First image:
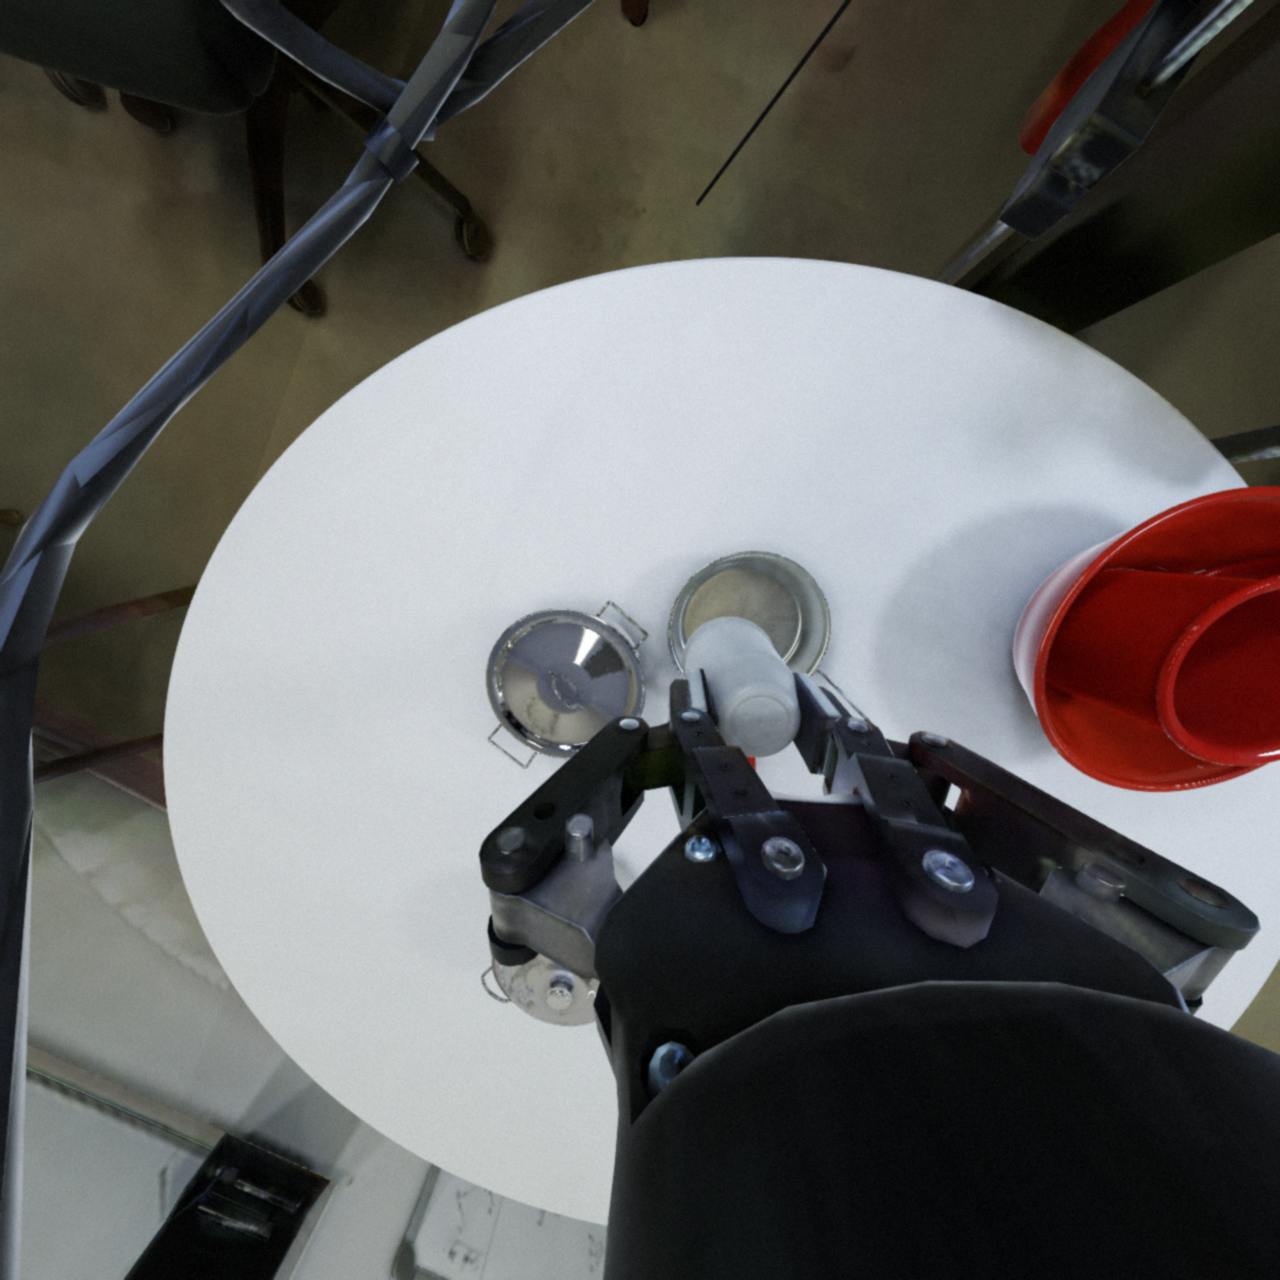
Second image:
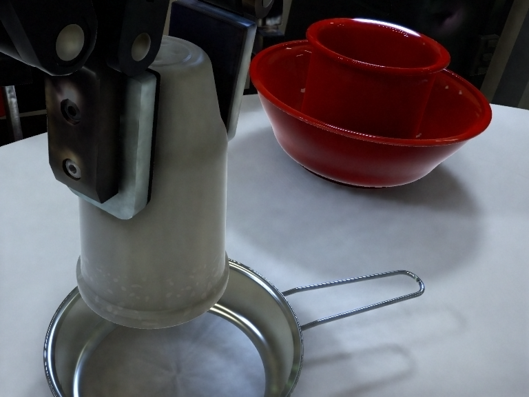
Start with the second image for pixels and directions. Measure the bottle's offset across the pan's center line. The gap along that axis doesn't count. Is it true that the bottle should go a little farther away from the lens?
Yes

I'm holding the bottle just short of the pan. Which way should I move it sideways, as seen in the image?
Right.

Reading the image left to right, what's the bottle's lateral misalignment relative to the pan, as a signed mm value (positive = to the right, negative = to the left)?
-9 mm

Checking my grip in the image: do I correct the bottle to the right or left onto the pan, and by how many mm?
Right, 9 mm
